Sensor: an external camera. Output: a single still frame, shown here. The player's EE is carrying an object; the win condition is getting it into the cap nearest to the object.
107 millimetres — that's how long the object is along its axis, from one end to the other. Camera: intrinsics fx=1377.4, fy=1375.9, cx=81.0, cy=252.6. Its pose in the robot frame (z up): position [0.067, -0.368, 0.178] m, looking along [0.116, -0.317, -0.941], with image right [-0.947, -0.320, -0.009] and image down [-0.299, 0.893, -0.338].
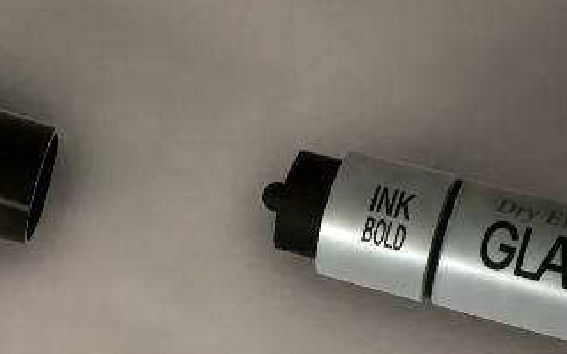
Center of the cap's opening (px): (42, 186)
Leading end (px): (262, 193)
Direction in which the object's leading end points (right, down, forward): [-0.91, -0.26, 0.33]
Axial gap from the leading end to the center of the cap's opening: 27.7 mm
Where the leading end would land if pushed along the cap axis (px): (55, 137)
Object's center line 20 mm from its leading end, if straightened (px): (413, 234)
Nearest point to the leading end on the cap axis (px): (248, 242)
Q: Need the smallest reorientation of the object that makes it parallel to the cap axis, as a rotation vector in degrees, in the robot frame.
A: [1, -14, 5]
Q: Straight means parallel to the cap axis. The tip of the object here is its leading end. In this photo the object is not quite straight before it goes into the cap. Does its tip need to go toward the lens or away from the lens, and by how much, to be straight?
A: Toward the lens, 15°
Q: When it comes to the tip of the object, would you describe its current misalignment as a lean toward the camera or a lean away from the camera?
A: Away
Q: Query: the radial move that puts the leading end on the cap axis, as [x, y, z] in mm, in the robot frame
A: [-0.2, 6.2, -2.4]
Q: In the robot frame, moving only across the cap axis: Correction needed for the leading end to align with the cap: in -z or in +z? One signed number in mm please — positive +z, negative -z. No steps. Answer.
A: -2.4
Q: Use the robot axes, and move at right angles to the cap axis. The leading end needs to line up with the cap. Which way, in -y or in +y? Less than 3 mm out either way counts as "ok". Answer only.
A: +y
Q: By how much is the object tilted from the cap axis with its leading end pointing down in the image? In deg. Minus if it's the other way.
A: 0
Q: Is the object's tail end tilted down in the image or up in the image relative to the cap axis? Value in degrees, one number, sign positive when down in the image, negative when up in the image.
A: 0
